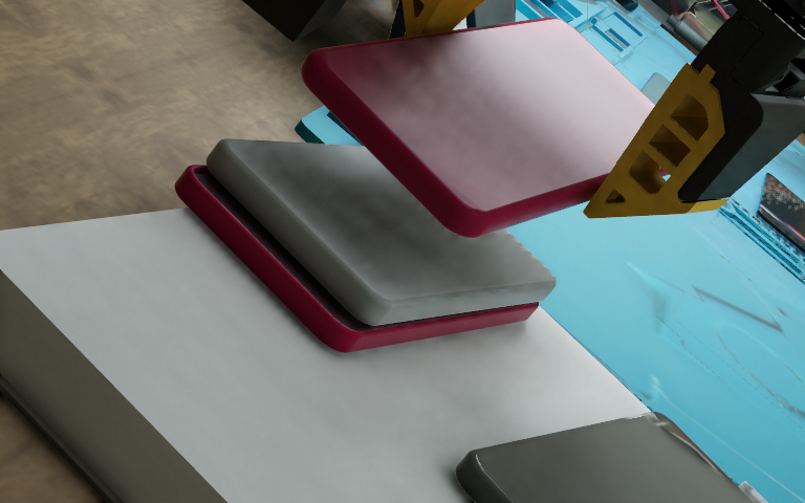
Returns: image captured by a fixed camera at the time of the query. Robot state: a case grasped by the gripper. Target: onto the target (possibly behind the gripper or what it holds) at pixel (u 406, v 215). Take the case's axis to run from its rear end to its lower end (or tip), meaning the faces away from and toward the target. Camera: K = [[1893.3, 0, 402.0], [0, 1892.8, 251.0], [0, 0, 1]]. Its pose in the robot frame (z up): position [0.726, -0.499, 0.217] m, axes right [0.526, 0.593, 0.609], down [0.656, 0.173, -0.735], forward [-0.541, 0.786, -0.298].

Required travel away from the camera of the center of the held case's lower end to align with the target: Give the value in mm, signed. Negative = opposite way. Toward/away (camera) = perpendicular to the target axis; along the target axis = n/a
-14.2
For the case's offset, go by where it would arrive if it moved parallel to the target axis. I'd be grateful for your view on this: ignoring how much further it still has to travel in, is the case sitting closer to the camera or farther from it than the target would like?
farther
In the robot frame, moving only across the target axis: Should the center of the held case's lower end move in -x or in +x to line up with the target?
+x
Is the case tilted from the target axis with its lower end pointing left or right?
right
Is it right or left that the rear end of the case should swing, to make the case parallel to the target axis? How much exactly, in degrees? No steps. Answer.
right, 2 degrees
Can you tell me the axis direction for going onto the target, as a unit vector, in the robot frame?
[0.00, 0.00, -1.00]
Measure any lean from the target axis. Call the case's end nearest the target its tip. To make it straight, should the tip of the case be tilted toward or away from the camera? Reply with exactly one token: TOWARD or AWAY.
TOWARD
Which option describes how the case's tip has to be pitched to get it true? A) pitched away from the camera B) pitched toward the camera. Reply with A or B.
B
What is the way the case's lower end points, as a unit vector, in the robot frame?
[-0.07, 0.18, -0.98]
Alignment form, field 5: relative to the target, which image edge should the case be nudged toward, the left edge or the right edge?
Left edge
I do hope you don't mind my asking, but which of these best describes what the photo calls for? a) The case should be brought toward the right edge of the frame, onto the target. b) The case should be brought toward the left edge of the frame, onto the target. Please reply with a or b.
b
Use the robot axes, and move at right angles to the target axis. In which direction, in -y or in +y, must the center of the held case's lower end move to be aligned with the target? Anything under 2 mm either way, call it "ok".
-y
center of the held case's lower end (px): [507, 125]
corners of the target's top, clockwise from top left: [215, 134], [424, 146], [564, 282], [384, 306]
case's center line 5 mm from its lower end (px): [517, 113]
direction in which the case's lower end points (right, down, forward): [-0.53, 0.70, 0.47]
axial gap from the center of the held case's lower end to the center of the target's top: 37.5 mm
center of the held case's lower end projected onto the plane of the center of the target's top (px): [431, 218]
